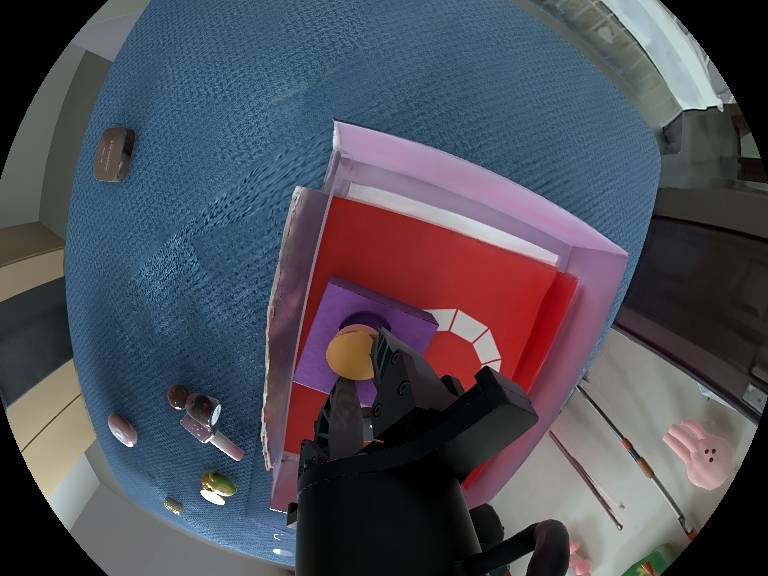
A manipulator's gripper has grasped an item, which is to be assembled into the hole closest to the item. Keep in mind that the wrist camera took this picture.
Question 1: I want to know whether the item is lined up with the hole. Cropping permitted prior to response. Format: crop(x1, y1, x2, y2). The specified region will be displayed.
crop(290, 260, 410, 380)
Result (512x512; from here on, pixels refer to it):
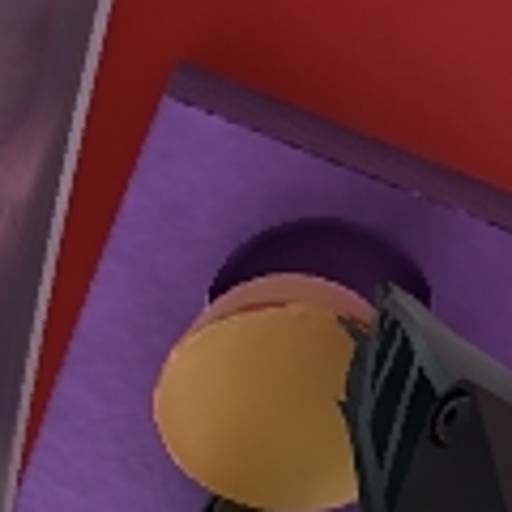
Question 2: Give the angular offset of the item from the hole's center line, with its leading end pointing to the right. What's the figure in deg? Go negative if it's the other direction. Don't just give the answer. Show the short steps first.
Leading end at (293, 352)
10 mm back along its center line: (290, 390)
If it were straight, that would be at (292, 382)
The difference has a component of 2.4 px to the left
At about 6.6 px/mm, that's 2.4 / 6.6 = 0.4 mm
Its back end leans asin(0.4 / 10) = 2° that way, so its leading end points to the right
Answer: 2
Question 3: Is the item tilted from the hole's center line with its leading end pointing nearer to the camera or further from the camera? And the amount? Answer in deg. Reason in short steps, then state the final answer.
Leading end at (293, 352)
10 mm back along its center line: (290, 390)
If it were straight, that would be at (292, 382)
The difference has a component of 8.5 px further from the camera
At about 5.74 px/mm, that's 8.5 / 5.74 = 1.5 mm
Its back end leans asin(1.5 / 10) = 9° that way, so its leading end points nearer to the camera
Answer: nearer, 9°
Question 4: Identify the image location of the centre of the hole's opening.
(319, 326)
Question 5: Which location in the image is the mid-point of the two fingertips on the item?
(283, 351)
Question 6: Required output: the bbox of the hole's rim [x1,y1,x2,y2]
[203, 218, 435, 426]
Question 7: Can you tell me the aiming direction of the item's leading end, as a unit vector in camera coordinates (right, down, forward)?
[-0.04, -0.41, 0.91]
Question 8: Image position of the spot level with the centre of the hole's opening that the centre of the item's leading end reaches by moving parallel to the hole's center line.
(293, 326)
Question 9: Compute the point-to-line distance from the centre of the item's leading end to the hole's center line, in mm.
4.4 mm
